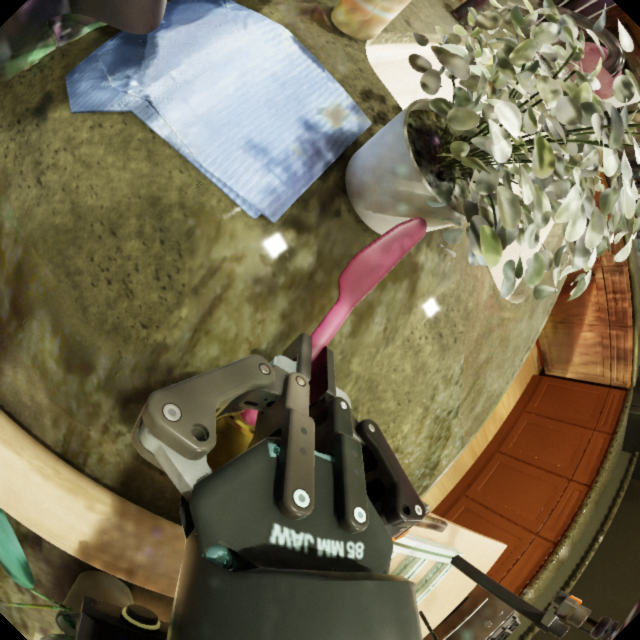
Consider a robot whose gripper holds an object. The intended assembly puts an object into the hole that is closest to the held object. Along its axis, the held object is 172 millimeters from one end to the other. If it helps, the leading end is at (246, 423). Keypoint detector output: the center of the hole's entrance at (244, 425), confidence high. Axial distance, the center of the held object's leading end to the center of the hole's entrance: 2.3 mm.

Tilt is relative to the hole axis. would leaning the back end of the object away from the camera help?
yes
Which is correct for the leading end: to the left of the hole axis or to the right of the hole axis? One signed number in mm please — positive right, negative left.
0.2
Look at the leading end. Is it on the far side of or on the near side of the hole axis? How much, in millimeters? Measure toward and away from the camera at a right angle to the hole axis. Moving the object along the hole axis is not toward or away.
Hard to tell from this view: somewhere between 6.0 mm to the near side and 8.0 mm to the far side. A closer look or another angle would help.
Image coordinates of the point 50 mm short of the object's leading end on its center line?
(296, 362)
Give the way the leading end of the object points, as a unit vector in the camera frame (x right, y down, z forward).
[-0.63, 0.77, -0.02]
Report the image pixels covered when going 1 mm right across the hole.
1.6
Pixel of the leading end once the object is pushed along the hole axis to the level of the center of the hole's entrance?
(244, 426)
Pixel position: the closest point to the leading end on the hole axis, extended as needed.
(246, 423)
